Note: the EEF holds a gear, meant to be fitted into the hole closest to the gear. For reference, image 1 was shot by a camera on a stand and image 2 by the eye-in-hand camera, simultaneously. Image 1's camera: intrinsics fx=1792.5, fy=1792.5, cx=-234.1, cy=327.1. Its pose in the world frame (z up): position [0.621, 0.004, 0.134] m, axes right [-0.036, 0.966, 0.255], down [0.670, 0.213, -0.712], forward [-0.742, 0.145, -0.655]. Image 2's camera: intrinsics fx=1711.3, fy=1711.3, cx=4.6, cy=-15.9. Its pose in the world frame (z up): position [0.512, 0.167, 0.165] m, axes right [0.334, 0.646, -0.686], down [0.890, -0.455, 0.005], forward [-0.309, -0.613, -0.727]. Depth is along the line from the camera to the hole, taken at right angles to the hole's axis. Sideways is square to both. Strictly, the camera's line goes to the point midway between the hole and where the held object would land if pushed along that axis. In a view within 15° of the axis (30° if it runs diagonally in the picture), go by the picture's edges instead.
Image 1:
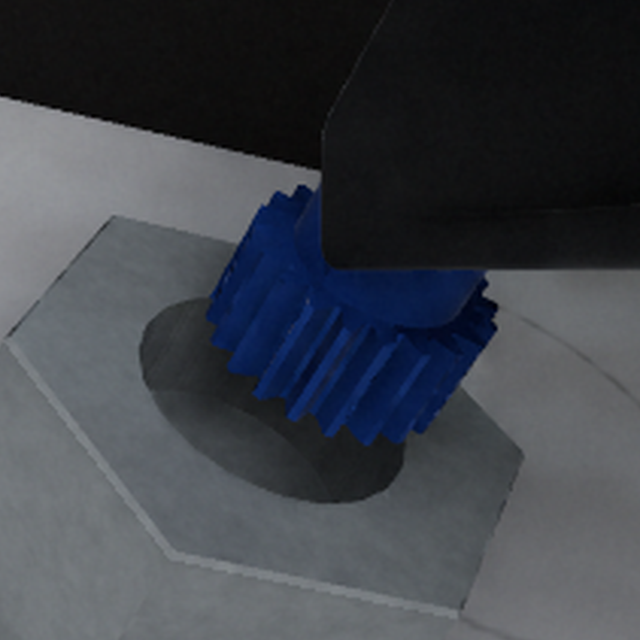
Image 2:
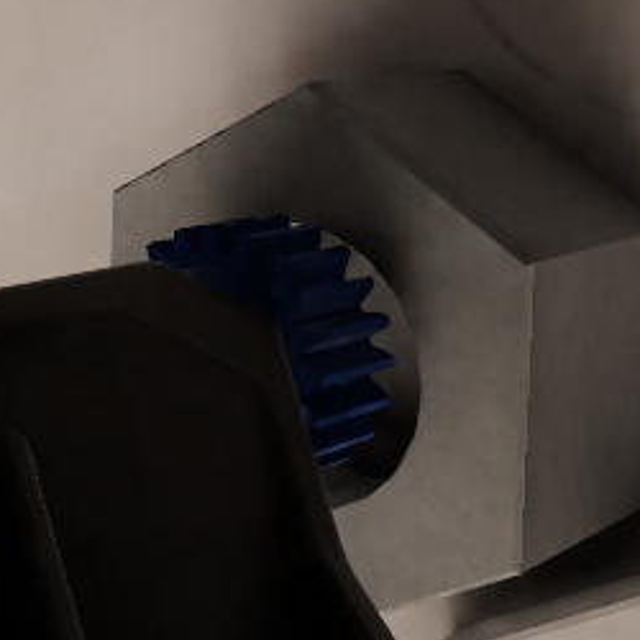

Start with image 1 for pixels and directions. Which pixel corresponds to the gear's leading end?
(321, 354)

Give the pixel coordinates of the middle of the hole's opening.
(272, 395)

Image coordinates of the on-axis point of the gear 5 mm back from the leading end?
(347, 314)

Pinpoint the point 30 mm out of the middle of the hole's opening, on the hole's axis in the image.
(437, 137)

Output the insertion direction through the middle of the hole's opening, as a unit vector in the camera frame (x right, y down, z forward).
[-0.25, 0.71, 0.65]

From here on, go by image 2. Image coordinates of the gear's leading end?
(283, 342)

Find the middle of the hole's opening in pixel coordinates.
(294, 365)

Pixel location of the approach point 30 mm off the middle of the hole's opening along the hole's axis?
(75, 429)

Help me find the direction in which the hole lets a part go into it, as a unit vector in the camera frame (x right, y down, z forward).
[0.69, 0.00, 0.73]

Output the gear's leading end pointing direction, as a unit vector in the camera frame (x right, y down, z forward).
[0.69, 0.01, 0.72]

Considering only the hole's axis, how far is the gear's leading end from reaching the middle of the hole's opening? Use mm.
4.4 mm

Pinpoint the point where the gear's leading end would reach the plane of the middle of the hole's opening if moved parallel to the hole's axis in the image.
(311, 334)

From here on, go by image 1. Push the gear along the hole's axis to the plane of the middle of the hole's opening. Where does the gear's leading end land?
(299, 388)

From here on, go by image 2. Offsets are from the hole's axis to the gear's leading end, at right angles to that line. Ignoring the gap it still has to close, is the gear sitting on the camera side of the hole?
Yes

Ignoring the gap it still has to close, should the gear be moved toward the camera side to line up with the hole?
No

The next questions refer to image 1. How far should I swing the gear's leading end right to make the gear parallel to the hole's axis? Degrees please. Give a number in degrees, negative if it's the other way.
-1
